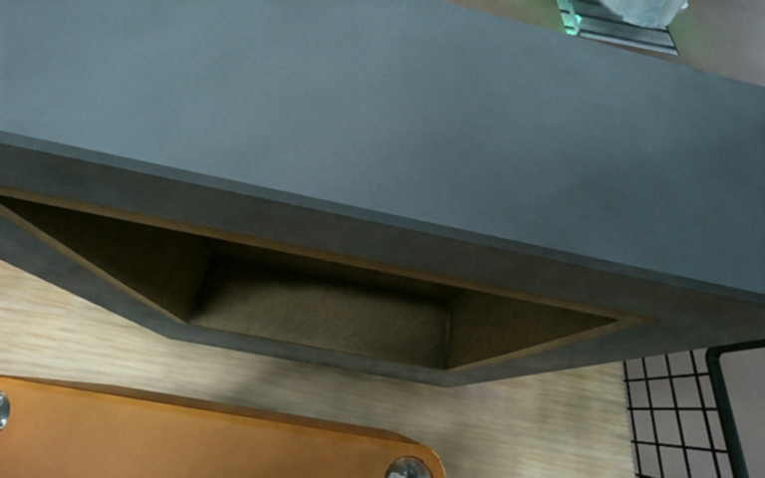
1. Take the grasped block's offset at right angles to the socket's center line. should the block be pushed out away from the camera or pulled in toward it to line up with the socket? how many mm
pulled in toward the camera, 20.1 mm
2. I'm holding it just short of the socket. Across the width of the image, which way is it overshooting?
To the left.
